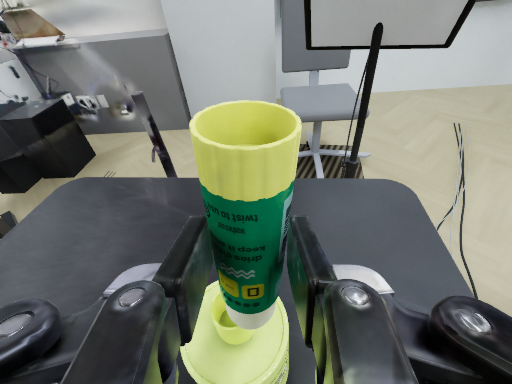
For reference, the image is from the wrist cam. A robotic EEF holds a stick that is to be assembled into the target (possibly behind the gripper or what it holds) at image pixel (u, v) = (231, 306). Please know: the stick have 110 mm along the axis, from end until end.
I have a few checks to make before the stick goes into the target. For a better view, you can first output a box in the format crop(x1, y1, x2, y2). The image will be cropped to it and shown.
crop(100, 134, 350, 384)
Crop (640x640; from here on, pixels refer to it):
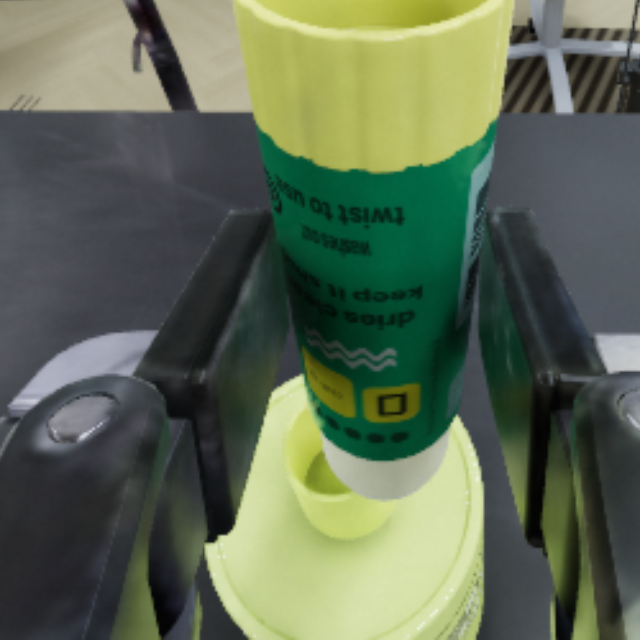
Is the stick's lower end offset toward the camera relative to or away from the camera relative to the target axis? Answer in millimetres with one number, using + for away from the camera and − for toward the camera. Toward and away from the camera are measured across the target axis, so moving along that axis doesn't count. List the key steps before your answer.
Bottom at (386, 441), target at (337, 441)
Gap along the axis ≈ 32.2 mm
Pushed straight in, it lands at (397, 498)
Its miss has a component of 74.3 px toward the camera
Scale that way ≈ 3.89 px/mm
Offset = 74.3 / 3.89 = 19.1 mm
Answer: -19.1
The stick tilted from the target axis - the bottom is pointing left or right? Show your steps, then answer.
Bottom at (386, 441)
50 mm back along its center line: (382, 304)
If it were straight, that would be at (358, 307)
The difference has a component of 23.7 px right
At about 6.03 px/mm, that's 23.7 / 6.03 = 3.9 mm
Its rear end leans asin(3.9 / 50) = 4° that way, so its bottom points left
Answer: Left
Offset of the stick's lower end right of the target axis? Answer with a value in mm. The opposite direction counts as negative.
11.1
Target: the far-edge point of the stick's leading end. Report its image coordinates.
(370, 390)
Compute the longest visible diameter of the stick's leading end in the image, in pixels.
115 px
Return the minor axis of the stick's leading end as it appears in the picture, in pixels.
113 px
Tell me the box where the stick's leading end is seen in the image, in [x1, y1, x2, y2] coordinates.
[329, 388, 442, 502]
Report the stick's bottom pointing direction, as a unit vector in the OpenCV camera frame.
[0.00, 0.76, 0.65]
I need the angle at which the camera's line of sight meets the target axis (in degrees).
26°
